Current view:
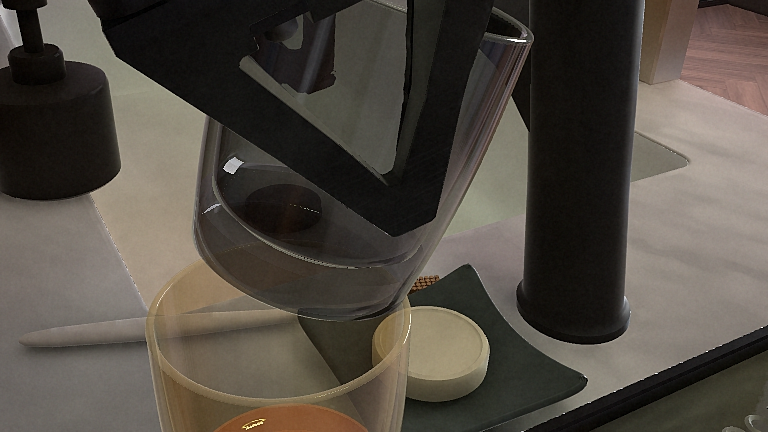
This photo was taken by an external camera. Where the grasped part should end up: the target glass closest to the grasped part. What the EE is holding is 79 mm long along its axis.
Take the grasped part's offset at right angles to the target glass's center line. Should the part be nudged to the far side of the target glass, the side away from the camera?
No
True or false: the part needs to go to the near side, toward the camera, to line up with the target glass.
True
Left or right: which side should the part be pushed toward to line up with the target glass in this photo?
left
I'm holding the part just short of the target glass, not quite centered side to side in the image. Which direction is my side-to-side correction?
Leftward.
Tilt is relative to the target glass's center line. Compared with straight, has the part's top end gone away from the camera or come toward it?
Away
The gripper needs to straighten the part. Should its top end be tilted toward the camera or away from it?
toward
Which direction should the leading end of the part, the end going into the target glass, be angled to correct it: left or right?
right
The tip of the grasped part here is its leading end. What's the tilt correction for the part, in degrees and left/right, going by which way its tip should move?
17.9° right
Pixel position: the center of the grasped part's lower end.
(301, 257)
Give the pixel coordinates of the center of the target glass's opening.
(280, 309)
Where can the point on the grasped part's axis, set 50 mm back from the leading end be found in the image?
(358, 92)
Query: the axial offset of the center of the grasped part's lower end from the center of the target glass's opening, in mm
9.7 mm
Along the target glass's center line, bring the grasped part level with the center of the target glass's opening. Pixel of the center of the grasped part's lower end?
(301, 285)
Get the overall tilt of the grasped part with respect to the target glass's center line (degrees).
18.2 degrees
